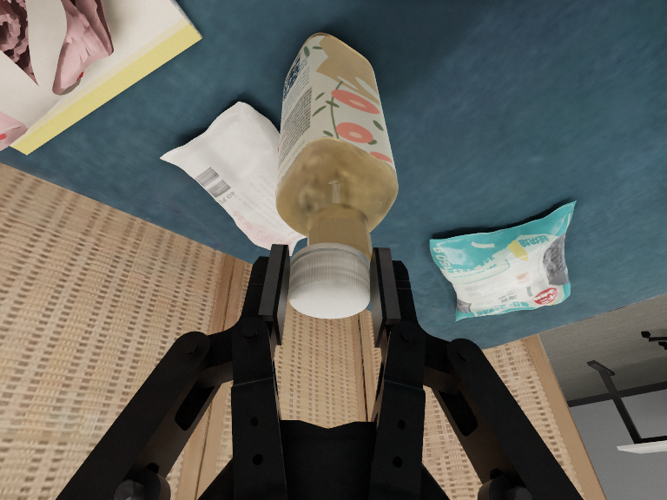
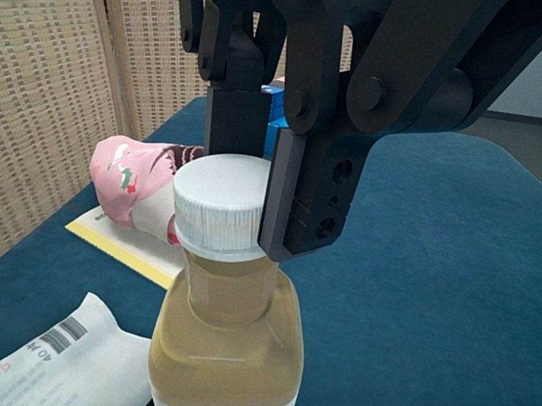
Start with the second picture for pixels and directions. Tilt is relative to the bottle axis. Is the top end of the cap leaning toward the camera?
No
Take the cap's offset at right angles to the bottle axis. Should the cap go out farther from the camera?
No
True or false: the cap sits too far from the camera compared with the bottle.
True
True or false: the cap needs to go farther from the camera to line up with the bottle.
False
